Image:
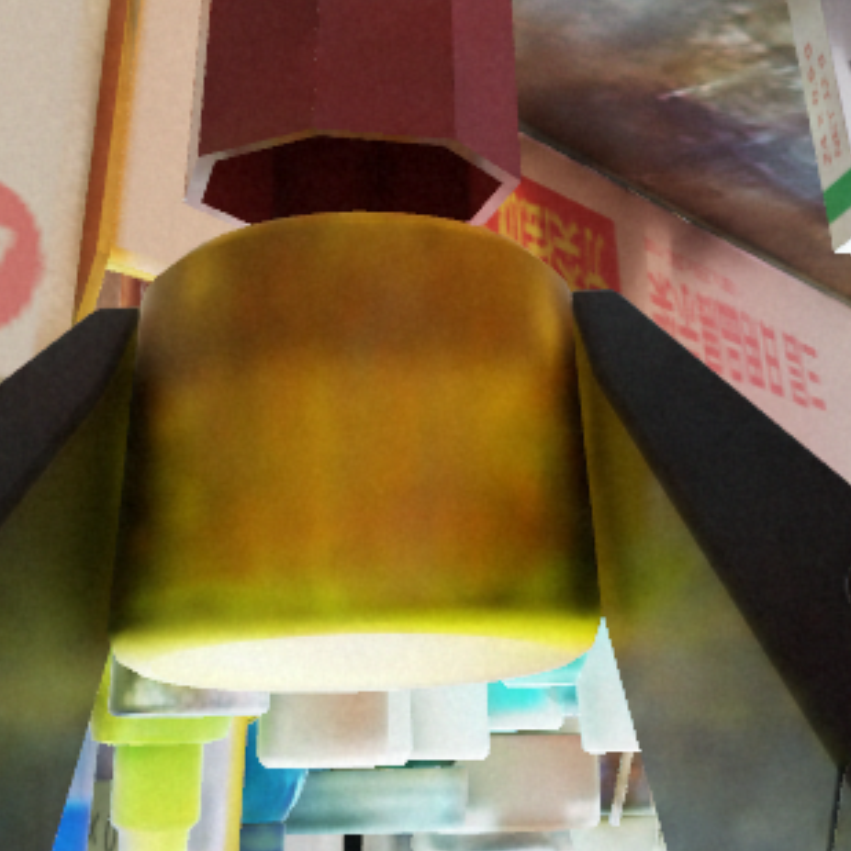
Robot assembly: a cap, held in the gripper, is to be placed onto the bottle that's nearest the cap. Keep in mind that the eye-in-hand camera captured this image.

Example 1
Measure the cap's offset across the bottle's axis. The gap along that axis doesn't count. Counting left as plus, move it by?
1 mm
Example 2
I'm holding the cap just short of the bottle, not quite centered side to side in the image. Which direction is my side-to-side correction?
Leftward.
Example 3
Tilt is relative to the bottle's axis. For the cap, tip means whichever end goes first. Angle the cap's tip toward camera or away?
toward
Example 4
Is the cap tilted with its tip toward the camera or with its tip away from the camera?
It's tilted 4° with its tip away from the camera.
